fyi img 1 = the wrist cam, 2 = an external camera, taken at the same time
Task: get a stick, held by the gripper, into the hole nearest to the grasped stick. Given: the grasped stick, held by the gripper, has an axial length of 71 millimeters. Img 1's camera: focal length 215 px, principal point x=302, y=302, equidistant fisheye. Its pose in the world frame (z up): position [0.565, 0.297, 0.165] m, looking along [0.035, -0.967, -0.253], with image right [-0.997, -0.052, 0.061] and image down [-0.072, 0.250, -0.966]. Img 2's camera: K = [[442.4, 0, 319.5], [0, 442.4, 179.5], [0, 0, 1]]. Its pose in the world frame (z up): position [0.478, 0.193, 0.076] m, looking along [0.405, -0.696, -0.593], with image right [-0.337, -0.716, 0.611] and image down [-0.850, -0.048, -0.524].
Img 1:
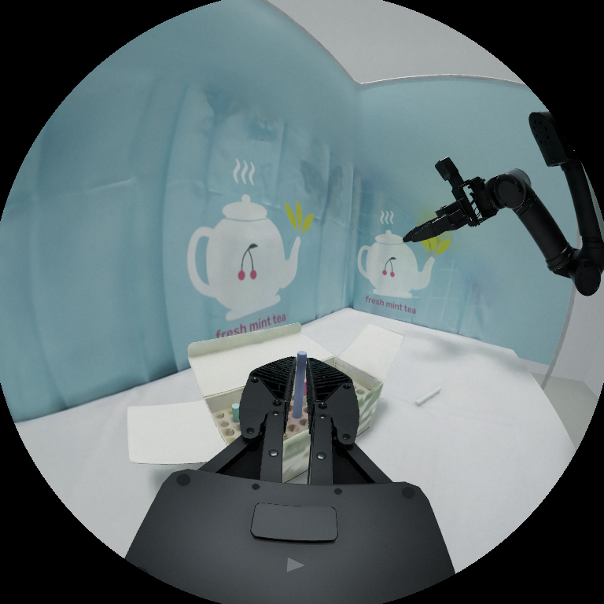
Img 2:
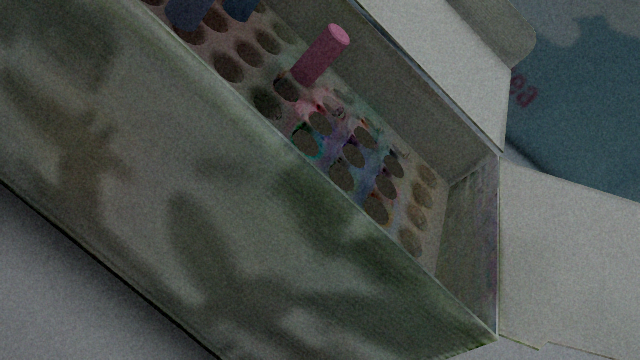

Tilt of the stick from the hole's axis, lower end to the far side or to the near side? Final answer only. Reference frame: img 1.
near side
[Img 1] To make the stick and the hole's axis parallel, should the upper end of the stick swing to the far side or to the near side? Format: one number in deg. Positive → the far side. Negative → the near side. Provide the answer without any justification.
-1.7
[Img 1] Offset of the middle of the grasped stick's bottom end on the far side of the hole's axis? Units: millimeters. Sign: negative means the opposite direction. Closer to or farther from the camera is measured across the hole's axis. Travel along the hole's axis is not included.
-2.7
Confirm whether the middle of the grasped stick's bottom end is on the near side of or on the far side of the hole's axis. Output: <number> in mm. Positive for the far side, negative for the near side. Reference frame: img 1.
-2.7
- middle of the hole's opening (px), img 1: x=298, y=415
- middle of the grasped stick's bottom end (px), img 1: x=297, y=415
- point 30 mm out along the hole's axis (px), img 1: x=300, y=392
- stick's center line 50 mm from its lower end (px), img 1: x=300, y=373
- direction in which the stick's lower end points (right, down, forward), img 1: [-0.07, 0.97, 0.22]
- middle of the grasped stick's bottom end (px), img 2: x=180, y=18
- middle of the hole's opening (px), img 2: x=188, y=32
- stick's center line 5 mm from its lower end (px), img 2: x=190, y=3
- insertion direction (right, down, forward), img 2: [-0.61, 0.52, 0.59]
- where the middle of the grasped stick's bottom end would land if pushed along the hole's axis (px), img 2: x=177, y=24
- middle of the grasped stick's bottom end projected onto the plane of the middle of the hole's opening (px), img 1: x=296, y=417
